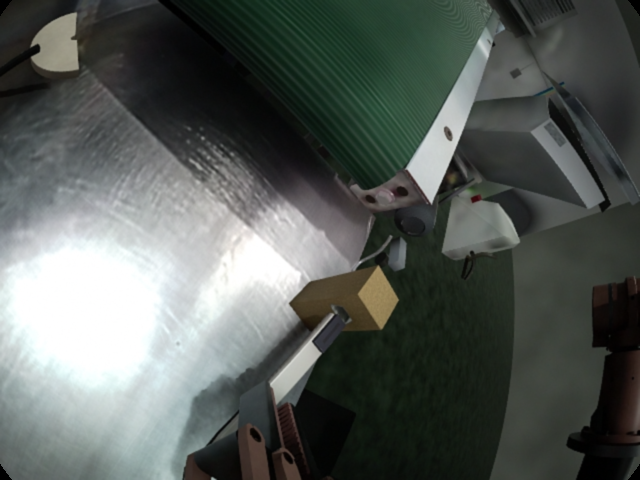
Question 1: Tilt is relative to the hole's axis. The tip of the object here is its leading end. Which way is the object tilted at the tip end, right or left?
Right

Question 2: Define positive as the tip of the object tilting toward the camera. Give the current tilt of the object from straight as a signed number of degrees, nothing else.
4

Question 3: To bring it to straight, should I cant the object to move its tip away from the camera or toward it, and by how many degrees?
Tip away from the camera, 4°

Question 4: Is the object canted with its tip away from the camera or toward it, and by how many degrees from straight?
Tip toward the camera, 4°
